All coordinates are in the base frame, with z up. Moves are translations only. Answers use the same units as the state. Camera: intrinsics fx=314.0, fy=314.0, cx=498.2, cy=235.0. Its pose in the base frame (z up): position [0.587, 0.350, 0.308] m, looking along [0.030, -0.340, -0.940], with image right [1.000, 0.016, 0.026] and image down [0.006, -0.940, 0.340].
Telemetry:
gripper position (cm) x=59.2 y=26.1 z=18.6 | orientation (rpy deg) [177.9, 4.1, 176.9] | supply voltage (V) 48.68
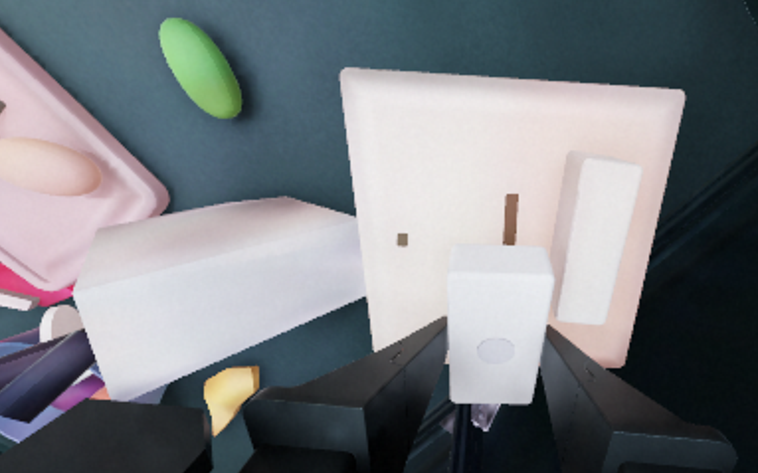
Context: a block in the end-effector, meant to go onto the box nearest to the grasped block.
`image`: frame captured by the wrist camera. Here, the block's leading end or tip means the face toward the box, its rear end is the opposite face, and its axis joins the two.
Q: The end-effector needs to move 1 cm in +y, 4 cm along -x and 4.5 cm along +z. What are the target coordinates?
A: x=55.2 y=27.1 z=23.1
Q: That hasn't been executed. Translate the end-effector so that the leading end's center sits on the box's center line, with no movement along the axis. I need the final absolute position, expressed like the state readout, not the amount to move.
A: x=59.8 y=28.8 z=18.6
